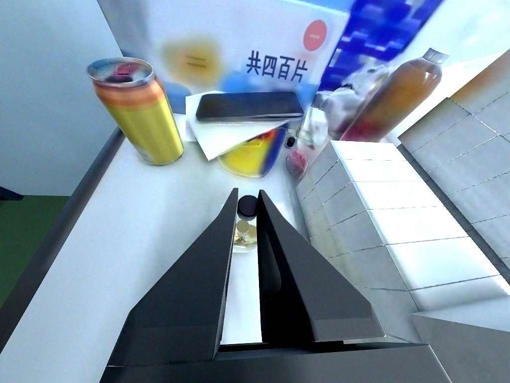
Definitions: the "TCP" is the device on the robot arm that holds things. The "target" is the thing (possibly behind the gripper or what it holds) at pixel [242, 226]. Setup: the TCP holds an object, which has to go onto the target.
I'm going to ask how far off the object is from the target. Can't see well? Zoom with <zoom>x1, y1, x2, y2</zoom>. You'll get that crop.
<zoom>190, 170, 290, 270</zoom>
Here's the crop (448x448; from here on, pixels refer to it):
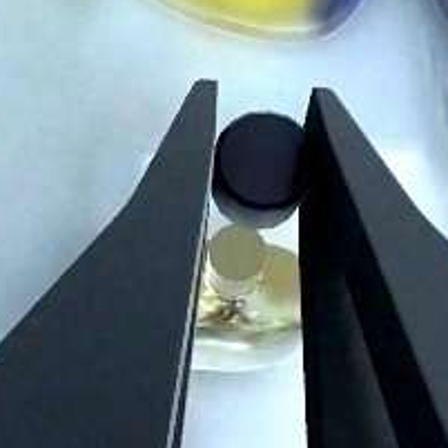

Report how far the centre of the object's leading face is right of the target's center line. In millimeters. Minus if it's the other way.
0.4

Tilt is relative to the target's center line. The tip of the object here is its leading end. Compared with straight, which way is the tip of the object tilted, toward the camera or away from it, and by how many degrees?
Away from the camera, 8°
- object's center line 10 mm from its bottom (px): [263, 165]
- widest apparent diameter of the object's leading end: 95 px
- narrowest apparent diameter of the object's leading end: 91 px
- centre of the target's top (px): [237, 251]
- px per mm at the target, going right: 5.1
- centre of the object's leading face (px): [257, 183]
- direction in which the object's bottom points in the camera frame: [-0.14, 0.38, 0.91]
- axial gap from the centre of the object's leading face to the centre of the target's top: 29.3 mm

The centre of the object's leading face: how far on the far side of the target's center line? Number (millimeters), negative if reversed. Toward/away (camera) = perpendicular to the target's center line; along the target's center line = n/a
1.8

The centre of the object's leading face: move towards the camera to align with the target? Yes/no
yes
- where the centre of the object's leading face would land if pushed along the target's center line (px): [242, 243]
